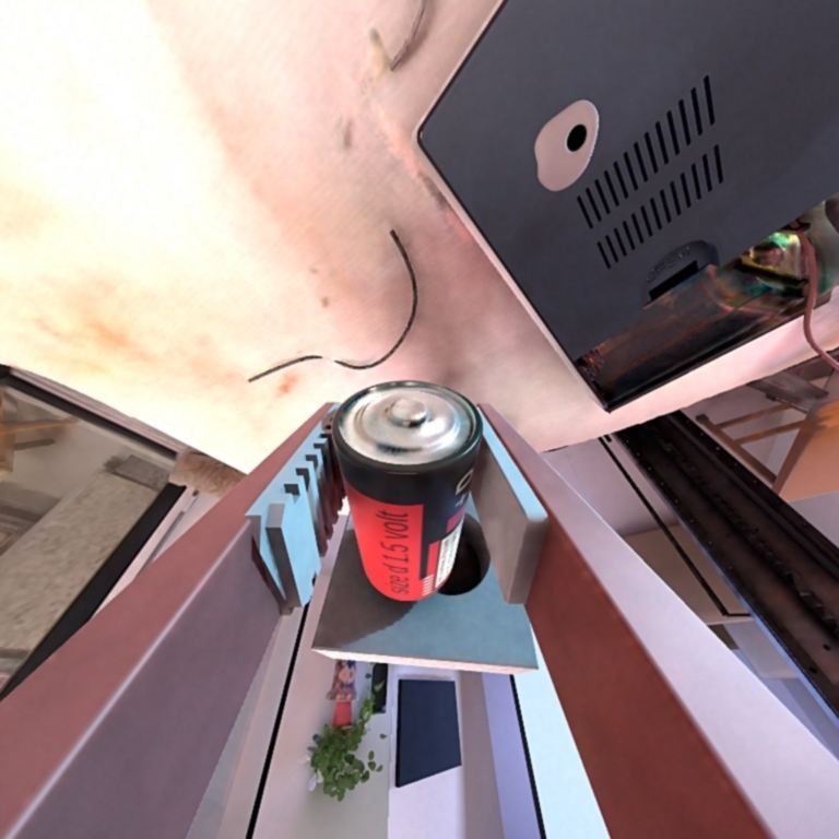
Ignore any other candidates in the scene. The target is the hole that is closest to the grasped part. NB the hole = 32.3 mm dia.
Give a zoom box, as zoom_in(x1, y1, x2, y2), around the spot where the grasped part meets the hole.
zoom_in(250, 340, 560, 650)
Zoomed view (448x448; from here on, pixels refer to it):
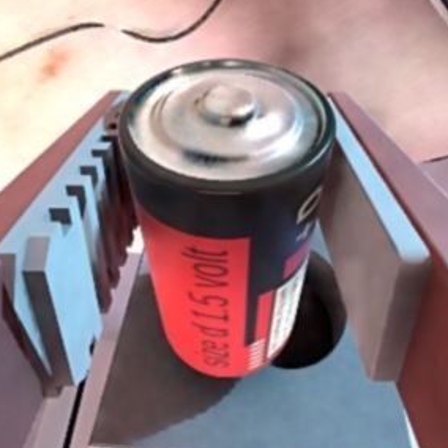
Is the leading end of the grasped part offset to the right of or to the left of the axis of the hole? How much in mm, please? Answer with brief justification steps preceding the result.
Leading end at (229, 301), hole at (285, 297)
Gap along the axis ≈ 9.5 mm
Pushed straight in, it lands at (229, 315)
Its miss has a component of 54.1 px left
Scale that way ≈ 3.84 px/mm
Offset = 54.1 / 3.84 = 14.1 mm
Answer: 14.1 mm left
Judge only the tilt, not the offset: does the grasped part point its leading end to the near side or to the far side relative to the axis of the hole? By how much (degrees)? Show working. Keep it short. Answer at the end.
If it were straight, the grasped part would be seen about 20° from end-on
It's seen about 26° from end-on
Its back end leans 26 - 20 = 6° to the far side, so its leading end points to the near side
Answer: 6° to the near side
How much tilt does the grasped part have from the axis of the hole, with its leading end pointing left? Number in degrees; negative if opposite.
0
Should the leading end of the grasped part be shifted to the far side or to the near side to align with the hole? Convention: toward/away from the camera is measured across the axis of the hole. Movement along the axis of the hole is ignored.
far side
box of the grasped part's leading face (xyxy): [162, 243, 294, 378]
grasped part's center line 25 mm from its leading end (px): (228, 239)
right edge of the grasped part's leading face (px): (295, 309)
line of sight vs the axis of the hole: 22°
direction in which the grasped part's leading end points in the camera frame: [-0.02, 0.80, 0.60]
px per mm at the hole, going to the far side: 3.9
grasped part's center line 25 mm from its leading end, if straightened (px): (226, 251)
